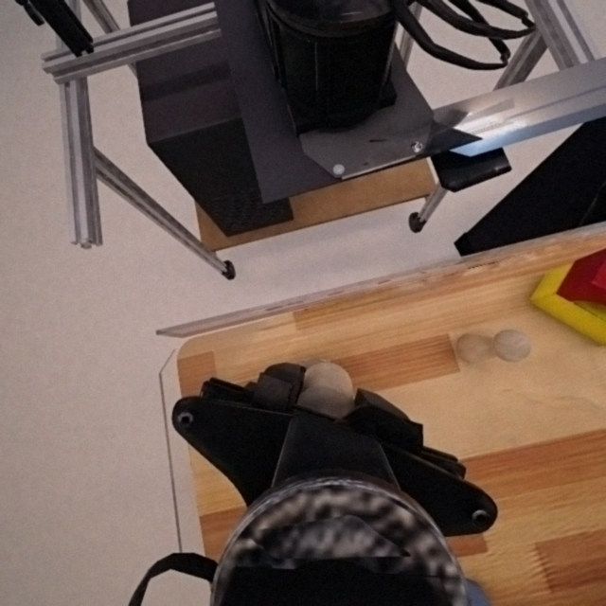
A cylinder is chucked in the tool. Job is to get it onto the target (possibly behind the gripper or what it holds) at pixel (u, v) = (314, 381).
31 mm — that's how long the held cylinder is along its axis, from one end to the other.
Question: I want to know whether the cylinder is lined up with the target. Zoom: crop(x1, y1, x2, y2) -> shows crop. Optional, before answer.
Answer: crop(250, 330, 380, 460)
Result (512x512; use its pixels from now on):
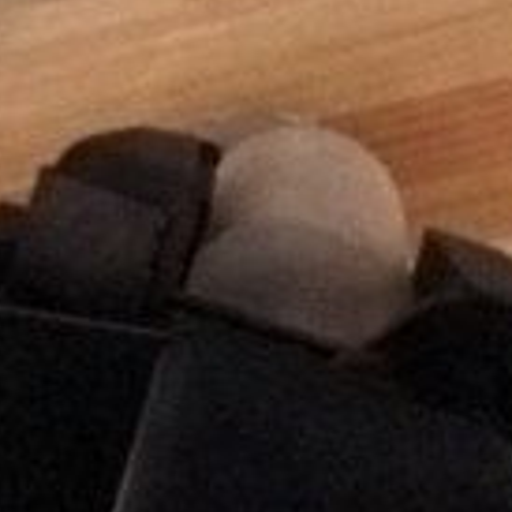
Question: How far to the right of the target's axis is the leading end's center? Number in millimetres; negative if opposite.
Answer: 8
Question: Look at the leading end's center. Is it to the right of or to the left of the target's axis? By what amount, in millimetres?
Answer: 8 mm right
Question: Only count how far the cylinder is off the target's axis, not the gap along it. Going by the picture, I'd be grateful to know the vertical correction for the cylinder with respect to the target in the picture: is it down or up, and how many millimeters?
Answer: Up, 1 mm
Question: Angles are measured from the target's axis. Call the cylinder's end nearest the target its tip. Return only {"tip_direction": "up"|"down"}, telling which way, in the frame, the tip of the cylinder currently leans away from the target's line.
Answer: {"tip_direction": "up"}
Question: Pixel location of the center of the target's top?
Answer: (253, 202)
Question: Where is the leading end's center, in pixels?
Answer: (302, 217)
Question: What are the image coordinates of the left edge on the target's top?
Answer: (162, 202)
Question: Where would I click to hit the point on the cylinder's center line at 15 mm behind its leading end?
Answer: (298, 267)
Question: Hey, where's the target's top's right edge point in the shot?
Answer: (345, 203)
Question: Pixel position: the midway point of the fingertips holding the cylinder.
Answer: (296, 268)
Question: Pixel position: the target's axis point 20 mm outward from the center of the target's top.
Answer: (244, 213)
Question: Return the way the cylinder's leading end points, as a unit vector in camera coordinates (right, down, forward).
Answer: [0.12, -0.17, 0.98]
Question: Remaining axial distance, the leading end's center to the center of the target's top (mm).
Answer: Unclear from nearly end-on: roughly 3 to 23 mm. A look from the side would help.
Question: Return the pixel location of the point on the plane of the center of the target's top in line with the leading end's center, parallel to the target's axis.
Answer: (303, 209)
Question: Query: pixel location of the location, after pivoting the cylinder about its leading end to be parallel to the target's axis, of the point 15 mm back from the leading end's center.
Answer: (300, 227)
